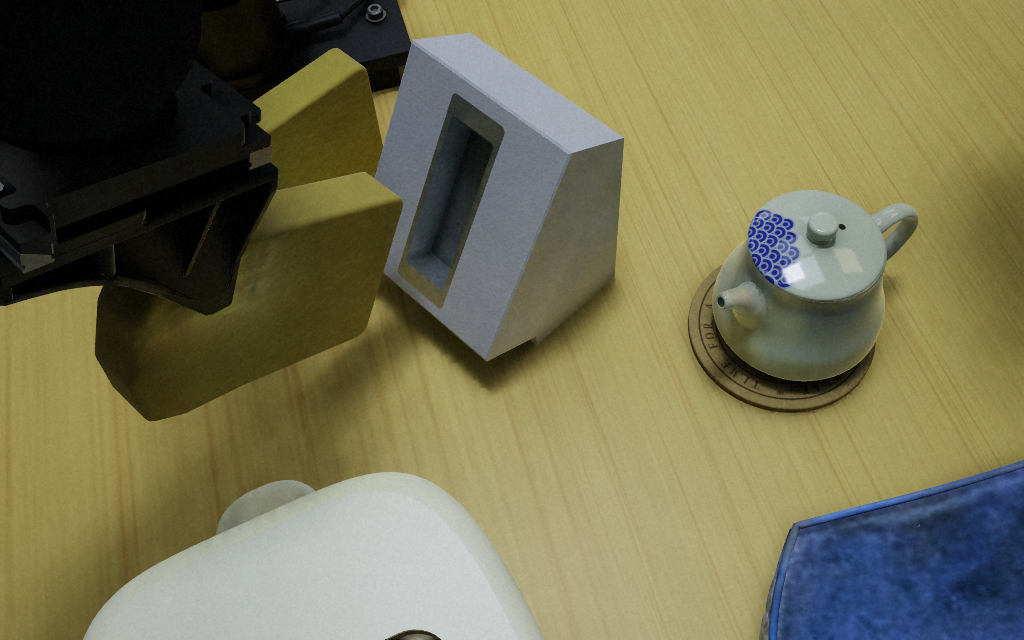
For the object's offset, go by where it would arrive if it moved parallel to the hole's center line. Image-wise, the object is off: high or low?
Low
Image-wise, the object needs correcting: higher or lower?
Higher
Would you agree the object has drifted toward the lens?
No
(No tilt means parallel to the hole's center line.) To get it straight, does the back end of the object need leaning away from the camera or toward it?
Away from the camera
